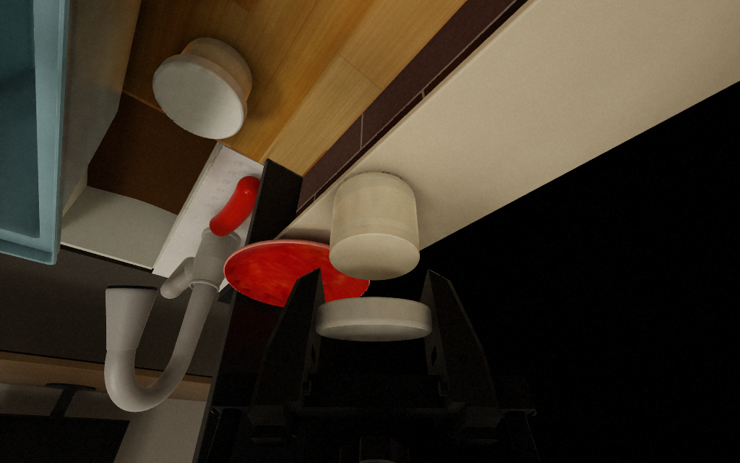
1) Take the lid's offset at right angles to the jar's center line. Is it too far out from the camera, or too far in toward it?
Too far out from the camera, 3.1 mm.

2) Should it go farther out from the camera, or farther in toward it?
Farther in toward the camera, 3.1 mm.

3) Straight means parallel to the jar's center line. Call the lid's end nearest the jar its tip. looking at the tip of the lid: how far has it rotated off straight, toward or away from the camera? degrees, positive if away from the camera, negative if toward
-9°

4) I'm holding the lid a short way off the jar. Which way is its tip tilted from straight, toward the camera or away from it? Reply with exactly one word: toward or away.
toward
